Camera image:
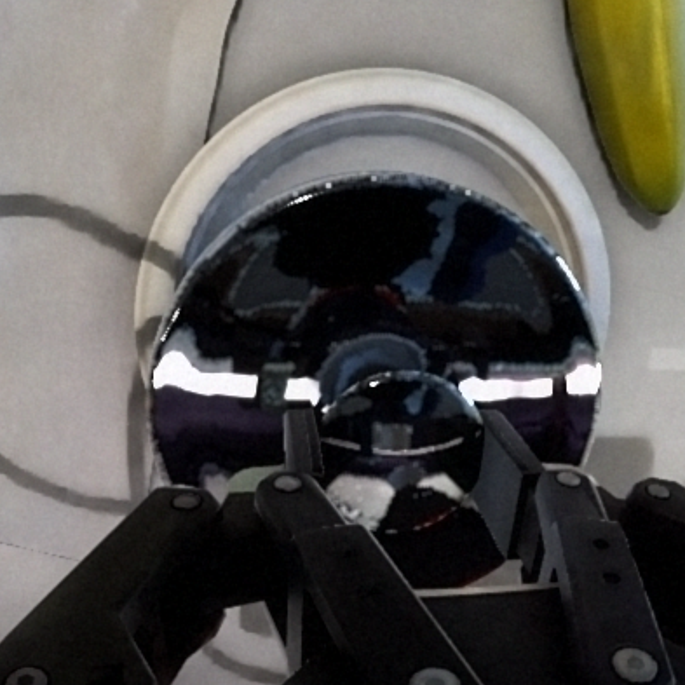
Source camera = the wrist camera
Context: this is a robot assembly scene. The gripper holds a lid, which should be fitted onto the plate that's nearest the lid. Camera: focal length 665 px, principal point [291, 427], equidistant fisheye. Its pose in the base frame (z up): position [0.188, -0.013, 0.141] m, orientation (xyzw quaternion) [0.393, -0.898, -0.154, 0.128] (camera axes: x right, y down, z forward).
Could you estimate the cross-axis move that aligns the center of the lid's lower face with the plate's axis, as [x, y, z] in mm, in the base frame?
[10.3, -18.3, 0.0]

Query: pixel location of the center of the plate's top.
[396, 325]

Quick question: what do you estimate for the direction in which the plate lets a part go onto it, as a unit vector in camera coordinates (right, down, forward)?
[-0.11, -0.38, 0.92]

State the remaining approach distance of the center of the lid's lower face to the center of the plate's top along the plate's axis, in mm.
6.1 mm

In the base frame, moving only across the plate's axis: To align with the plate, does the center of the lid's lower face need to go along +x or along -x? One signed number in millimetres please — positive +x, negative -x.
10.3

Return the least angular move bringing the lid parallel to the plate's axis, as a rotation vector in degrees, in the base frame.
[4, -3, 0]

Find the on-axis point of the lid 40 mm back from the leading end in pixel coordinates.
[399, 453]

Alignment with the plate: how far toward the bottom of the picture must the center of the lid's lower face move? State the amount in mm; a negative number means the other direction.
-19.8

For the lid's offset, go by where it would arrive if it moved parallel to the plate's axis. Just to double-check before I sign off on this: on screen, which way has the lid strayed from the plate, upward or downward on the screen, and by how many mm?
Downward, 19.8 mm

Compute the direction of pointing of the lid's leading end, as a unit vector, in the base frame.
[-0.05, -0.07, -1.00]

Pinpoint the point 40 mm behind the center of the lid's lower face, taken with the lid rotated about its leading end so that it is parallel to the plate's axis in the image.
[413, 451]

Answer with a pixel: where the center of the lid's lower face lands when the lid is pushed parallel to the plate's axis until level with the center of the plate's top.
[371, 389]

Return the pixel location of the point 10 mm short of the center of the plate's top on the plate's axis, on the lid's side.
[405, 333]

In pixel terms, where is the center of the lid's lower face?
[376, 395]

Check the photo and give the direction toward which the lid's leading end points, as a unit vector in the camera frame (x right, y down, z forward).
[-0.02, -0.39, 0.92]

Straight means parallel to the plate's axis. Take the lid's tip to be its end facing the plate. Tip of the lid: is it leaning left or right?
Right.

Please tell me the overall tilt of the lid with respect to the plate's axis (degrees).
5°

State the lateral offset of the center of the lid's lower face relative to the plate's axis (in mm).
21.0 mm
